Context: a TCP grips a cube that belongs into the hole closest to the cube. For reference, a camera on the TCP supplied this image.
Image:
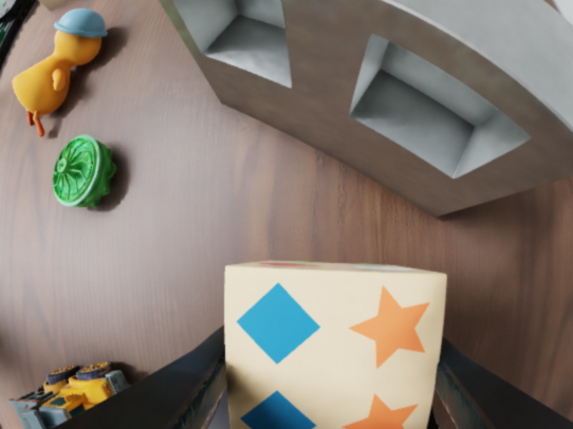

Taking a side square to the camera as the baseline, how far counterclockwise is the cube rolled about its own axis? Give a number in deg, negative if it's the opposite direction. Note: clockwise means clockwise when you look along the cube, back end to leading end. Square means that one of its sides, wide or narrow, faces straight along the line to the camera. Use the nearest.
-2
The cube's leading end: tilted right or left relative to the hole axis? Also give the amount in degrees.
left, 27 deg
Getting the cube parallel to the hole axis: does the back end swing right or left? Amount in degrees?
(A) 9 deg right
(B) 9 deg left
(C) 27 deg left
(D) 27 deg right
C
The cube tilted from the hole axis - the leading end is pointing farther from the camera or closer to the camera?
closer
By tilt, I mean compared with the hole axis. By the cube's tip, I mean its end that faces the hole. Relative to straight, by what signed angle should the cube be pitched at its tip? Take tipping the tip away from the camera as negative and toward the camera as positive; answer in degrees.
-3°
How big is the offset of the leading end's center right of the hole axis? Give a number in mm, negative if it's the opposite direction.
-4
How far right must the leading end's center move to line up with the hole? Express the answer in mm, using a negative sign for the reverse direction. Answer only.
4
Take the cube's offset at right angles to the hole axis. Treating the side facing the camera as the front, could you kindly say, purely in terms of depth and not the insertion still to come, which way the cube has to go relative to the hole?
Toward the front
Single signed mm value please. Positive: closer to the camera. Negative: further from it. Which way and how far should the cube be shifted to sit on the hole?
2
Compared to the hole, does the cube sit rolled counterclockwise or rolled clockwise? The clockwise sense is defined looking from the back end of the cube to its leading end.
counterclockwise
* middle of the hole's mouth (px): (425, 120)
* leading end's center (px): (334, 264)
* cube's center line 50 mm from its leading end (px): (326, 415)
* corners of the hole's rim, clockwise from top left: (369, 31), (534, 138), (454, 179), (348, 116)
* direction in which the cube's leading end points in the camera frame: [0.04, -1.00, 0.02]
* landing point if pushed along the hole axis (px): (414, 118)
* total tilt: 27 deg
